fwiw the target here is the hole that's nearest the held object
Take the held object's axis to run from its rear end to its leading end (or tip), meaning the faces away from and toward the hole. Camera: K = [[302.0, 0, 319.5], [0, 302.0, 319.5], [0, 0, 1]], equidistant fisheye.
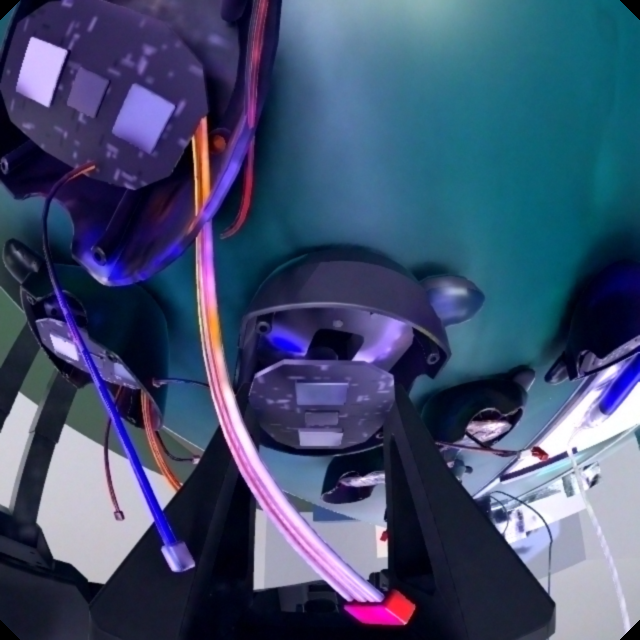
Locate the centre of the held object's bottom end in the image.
[320, 354]

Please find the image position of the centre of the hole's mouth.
[334, 346]

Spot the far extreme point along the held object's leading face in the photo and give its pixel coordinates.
[321, 363]

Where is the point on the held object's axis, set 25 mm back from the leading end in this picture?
[321, 420]

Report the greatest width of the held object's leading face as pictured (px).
33 px

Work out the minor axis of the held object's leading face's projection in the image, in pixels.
19 px

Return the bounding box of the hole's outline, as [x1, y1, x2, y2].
[304, 326, 368, 364]

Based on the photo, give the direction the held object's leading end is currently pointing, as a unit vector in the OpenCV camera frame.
[-0.01, -0.75, 0.66]

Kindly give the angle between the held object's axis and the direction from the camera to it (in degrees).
55.4°

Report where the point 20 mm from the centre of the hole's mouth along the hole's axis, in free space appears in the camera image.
[336, 389]

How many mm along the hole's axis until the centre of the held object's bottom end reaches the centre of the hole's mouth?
13.0 mm

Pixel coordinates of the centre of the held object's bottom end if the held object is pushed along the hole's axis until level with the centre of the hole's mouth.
[320, 327]

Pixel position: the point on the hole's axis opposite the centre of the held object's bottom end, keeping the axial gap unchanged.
[336, 373]

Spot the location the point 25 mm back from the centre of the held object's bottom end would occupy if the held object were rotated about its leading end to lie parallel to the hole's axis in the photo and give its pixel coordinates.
[321, 419]

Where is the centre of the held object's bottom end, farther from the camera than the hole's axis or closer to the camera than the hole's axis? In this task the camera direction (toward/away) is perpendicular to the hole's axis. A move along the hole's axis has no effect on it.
Closer

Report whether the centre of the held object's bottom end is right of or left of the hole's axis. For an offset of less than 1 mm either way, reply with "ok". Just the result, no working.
Left

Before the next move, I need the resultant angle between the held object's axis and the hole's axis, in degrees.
0.9°

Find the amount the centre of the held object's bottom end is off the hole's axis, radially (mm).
14.0 mm
